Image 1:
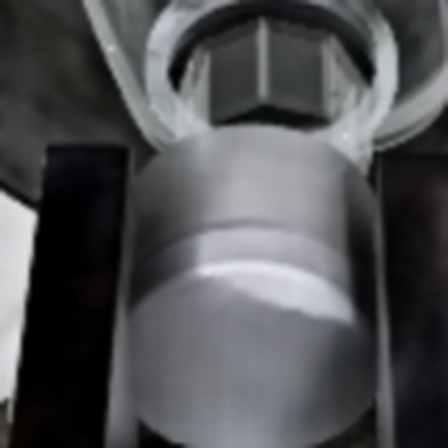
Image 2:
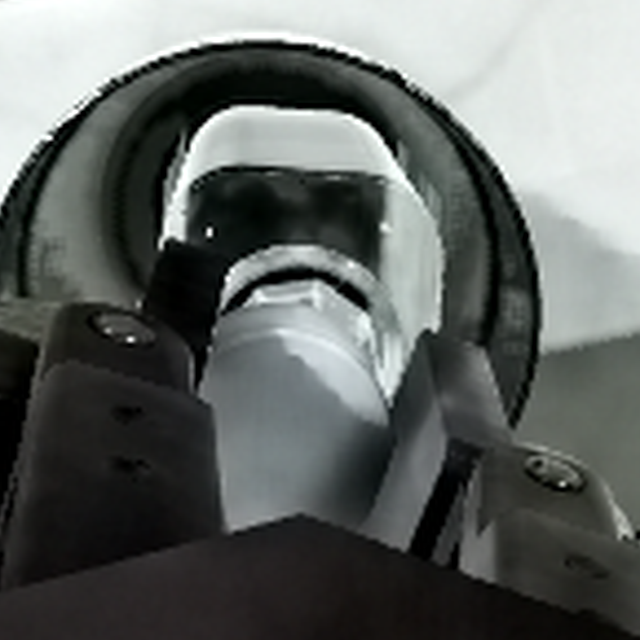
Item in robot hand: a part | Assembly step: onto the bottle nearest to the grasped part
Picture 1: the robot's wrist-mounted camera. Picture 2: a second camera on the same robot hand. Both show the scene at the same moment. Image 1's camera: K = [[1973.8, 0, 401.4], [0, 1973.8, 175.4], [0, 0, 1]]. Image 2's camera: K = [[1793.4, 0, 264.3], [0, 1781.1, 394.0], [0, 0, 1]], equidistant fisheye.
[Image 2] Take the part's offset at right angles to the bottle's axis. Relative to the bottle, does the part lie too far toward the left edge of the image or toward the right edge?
It lies too far toward the left edge.
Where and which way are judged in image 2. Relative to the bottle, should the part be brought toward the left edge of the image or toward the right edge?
It should be brought toward the right edge.
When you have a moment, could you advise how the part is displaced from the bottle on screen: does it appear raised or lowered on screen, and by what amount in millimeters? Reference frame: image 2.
Lowered, 2 mm
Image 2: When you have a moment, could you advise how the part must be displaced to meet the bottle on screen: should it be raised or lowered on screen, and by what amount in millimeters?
Raised, 2 mm
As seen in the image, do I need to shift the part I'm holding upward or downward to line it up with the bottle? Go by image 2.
upward
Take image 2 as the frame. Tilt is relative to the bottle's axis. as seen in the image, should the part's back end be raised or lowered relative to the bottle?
it should be lowered.
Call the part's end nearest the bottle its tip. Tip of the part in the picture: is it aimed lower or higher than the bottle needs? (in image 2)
lower
